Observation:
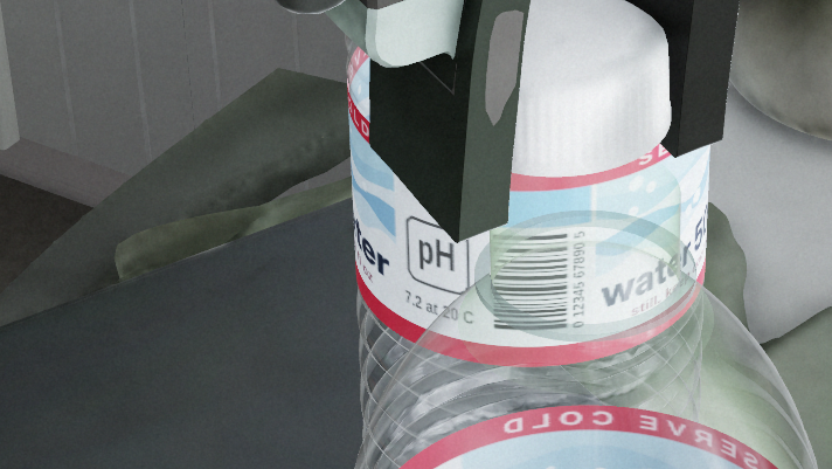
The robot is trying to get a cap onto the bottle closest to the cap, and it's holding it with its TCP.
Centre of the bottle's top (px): (585, 268)
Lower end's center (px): (559, 119)
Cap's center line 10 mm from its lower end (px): (557, 47)
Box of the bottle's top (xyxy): [475, 208, 695, 332]
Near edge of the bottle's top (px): (586, 334)
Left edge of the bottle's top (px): (473, 269)
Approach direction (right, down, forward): [0.05, 0.81, 0.59]
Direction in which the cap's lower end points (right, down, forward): [0.06, 0.82, 0.56]
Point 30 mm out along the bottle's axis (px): (583, 62)
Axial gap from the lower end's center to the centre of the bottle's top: 0.0205 m
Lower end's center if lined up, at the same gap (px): (584, 129)
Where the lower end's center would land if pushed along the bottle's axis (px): (561, 257)
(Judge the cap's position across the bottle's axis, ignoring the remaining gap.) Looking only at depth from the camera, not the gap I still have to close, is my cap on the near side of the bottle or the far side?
It's on the far side.
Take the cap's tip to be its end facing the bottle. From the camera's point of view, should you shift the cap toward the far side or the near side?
The near side
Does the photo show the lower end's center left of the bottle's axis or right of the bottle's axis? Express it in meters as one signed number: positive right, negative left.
-0.0030
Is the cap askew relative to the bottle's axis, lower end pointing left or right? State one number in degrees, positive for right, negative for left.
1
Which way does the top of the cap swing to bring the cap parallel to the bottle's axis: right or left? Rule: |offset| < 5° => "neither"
neither
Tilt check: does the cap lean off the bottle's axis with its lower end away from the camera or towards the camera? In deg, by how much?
1° towards
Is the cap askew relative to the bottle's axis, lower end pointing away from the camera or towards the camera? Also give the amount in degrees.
1° towards
